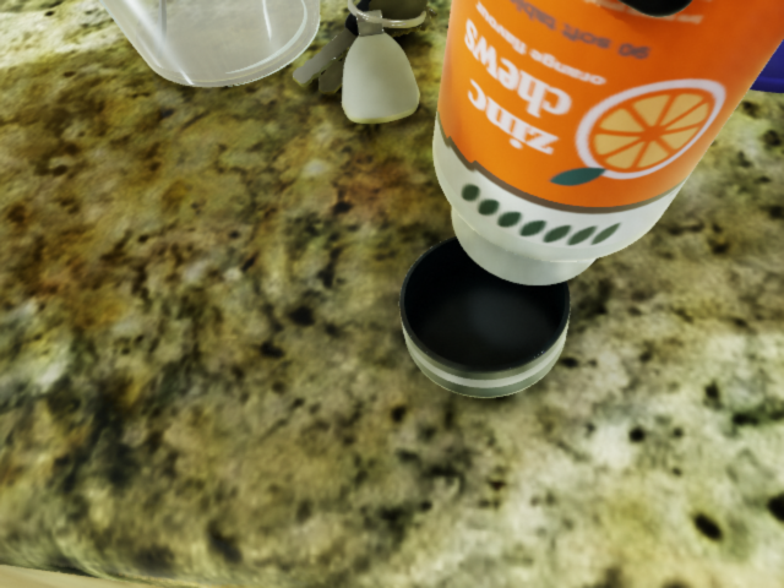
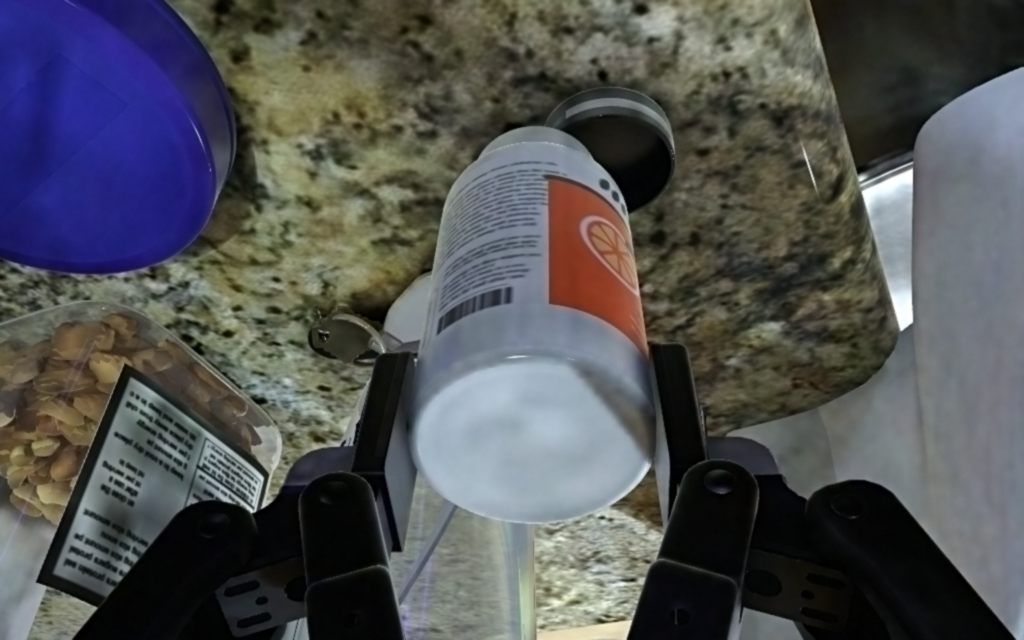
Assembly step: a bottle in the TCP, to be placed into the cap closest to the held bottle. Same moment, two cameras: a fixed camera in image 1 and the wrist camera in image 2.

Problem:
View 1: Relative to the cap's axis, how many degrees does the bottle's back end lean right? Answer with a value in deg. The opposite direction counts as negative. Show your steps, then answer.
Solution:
Leading end at [528, 217]
50 mm back along its center line: [590, 57]
If it were straight, that would be at [539, 34]
The difference has a component of 50.4 px right
At about 5.82 px/mm, that's 50.4 / 5.82 = 8.7 mm
Its back end leans asin(8.7 / 50) = 10° that way, so its leading end points left
Answer: 10
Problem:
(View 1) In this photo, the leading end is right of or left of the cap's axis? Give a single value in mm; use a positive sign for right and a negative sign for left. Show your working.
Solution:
Leading end at [528, 217], cap at [483, 296]
Gap along the axis ≈ 6.7 mm
Pushed straight in, it lands at [527, 235]
Its miss has a component of 42.5 px right
Scale that way ≈ 4.23 px/mm
Offset = 42.5 / 4.23 = 10.0 mm
Answer: 10.0
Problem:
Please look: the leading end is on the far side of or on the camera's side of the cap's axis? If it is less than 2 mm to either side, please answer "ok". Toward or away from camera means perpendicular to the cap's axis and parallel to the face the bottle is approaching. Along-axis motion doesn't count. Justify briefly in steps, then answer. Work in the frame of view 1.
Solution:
View 1: leading end at [528, 217], cap at [483, 296]
View 2: leading end at [535, 184], cap at [607, 169]
Let g be the gap along the axis, d the offset away from view 1's camera, and s the offset to the right in view 1
s ≈ 10.1 mm
In view 1 it looks 18.6 mm out along the axis: 0.56 g + 0.83 d - 0.05 s = 18.6
In view 2 it looks -20.9 mm across the axis (right is positive): -0.92 d - 0.38 s = -20.9
Solving: g = 6.6 mm, d = 18.5 mm
Answer: Far side
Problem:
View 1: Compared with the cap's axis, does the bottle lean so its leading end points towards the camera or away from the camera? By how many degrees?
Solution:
Away, 6 degrees
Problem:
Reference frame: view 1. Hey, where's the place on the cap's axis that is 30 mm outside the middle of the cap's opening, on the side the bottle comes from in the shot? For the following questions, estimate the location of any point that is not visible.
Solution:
[481, 211]
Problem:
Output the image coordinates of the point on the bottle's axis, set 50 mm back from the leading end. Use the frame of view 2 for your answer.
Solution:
[534, 287]
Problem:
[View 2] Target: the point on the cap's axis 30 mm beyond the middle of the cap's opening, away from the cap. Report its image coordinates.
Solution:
[610, 242]
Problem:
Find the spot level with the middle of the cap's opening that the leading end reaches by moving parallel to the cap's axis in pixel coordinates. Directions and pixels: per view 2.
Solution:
[535, 168]
